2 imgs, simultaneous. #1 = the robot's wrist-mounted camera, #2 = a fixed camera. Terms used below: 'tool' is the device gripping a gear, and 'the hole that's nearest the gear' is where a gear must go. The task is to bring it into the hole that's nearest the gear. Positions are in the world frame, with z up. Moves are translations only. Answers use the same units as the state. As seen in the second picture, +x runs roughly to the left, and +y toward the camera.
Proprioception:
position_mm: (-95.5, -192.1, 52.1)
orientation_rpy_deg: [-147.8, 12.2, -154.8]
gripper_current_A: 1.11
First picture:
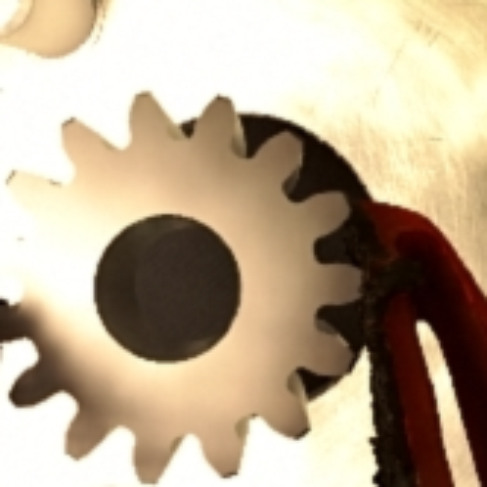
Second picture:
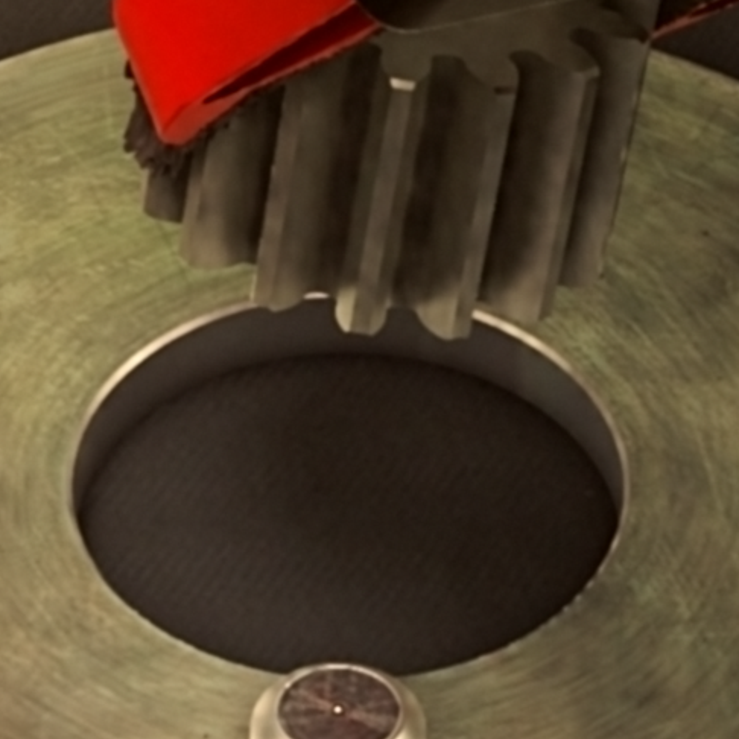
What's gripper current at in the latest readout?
1.11 A
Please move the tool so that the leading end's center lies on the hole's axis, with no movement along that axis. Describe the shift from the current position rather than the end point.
(2.3, 1.7, 0.0)
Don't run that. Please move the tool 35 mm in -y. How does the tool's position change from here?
(0.0, -35.0, 0.0)
